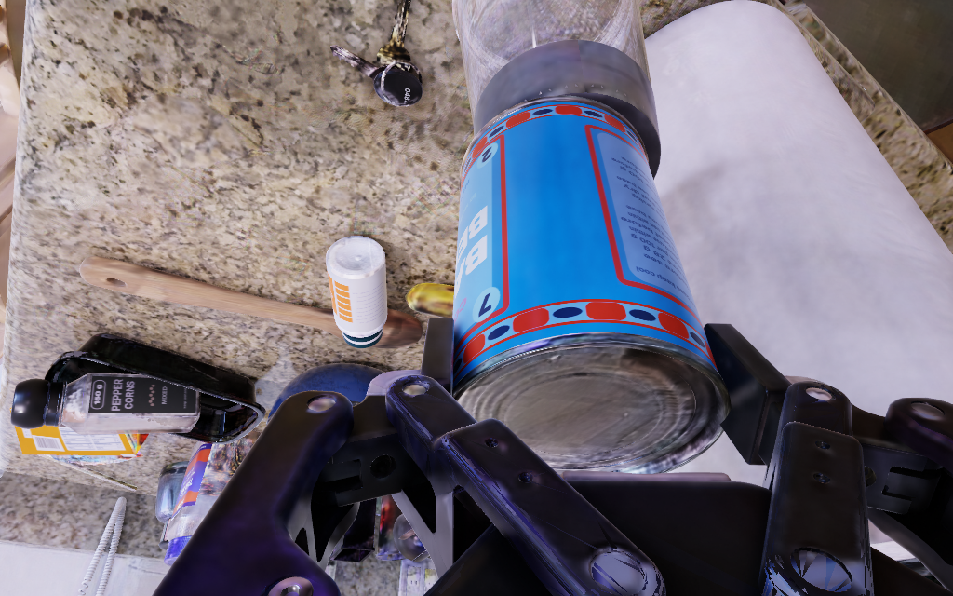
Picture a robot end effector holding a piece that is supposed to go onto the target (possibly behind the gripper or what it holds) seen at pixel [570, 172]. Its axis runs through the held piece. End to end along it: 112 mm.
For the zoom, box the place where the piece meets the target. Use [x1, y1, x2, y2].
[260, 0, 830, 570]
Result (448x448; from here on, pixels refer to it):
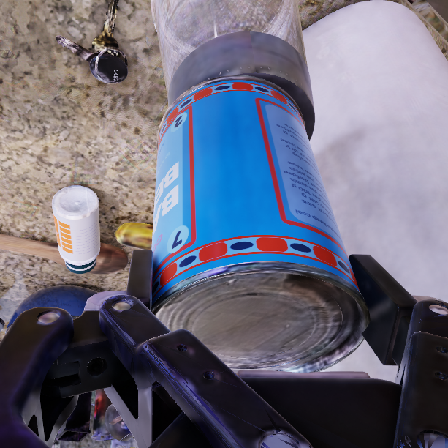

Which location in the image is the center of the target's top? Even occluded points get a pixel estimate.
(243, 135)

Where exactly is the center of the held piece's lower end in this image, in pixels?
(229, 143)

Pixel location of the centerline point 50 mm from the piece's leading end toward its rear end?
(238, 211)

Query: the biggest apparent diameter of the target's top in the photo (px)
142 px

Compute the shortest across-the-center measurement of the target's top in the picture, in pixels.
108 px

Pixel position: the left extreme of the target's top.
(175, 148)

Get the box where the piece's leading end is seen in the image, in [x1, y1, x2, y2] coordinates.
[157, 74, 304, 197]

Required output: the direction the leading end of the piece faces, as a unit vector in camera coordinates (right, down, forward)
[0.02, -0.73, 0.68]

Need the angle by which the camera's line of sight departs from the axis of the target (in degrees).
41.4 deg

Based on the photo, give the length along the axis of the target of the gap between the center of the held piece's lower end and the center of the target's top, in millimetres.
5.0 mm

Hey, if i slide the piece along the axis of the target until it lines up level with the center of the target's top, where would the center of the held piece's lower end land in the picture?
(229, 137)

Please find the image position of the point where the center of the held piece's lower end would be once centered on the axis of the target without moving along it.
(244, 142)

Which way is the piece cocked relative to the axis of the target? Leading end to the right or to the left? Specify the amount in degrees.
0.0 deg

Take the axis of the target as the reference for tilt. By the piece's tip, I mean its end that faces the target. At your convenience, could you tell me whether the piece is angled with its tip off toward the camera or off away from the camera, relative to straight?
Away

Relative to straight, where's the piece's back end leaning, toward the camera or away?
It's leaning toward the camera.

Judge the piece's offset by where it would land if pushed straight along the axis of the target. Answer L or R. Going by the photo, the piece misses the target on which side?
L
